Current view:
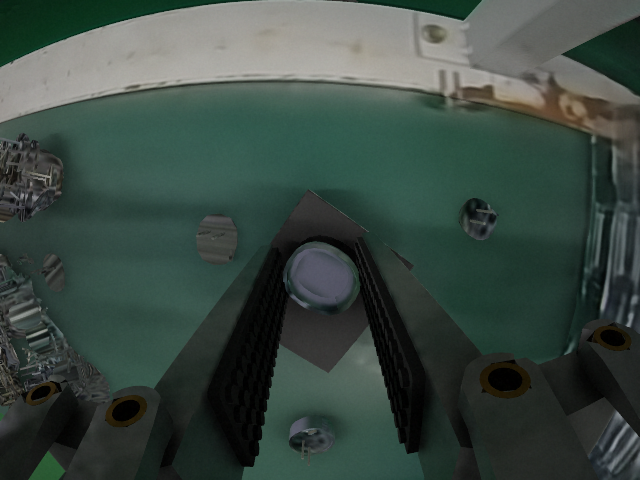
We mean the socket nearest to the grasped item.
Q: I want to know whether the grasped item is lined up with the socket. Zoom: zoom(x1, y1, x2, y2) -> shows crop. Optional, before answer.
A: zoom(230, 190, 380, 340)
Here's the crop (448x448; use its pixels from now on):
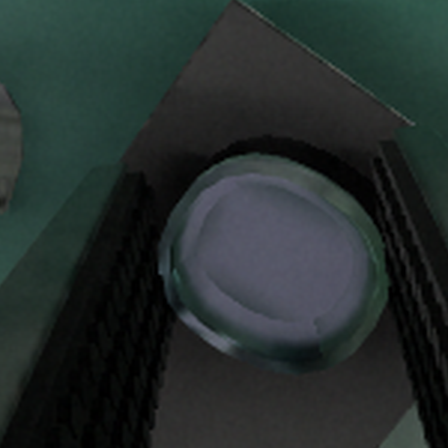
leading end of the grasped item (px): x=276, y=250
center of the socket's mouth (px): x=287, y=238
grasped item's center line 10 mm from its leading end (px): x=274, y=265
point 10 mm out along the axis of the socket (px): x=290, y=258
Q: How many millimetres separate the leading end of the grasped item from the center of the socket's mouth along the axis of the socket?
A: Unclear when looking along the axis: roughly 1 to 15 mm. A side view would help.
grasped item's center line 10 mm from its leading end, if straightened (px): x=277, y=272
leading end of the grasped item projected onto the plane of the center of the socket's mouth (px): x=275, y=242
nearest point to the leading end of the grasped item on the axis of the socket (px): x=288, y=246
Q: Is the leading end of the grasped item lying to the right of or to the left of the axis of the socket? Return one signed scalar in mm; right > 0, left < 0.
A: -2
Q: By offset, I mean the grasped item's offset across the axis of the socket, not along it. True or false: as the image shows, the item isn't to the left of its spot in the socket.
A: False
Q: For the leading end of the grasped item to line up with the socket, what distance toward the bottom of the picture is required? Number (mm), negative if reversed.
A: -1
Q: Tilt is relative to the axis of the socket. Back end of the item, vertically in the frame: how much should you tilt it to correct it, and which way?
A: 5°, down
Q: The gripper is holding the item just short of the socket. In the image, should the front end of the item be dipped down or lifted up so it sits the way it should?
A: up
